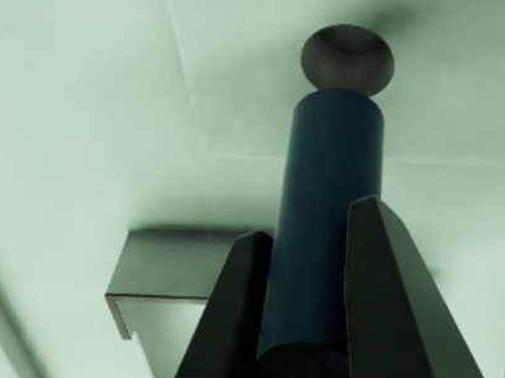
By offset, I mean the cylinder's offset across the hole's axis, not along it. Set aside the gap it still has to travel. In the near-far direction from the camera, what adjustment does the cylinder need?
Move it nearer the camera.

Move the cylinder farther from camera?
No

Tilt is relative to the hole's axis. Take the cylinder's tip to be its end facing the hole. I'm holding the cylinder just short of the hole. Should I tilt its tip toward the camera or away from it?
Away from the camera.

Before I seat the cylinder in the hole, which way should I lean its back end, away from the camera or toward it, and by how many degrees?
Toward the camera, by 2 degrees.

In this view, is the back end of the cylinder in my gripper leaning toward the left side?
No

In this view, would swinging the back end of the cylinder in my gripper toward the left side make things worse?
No
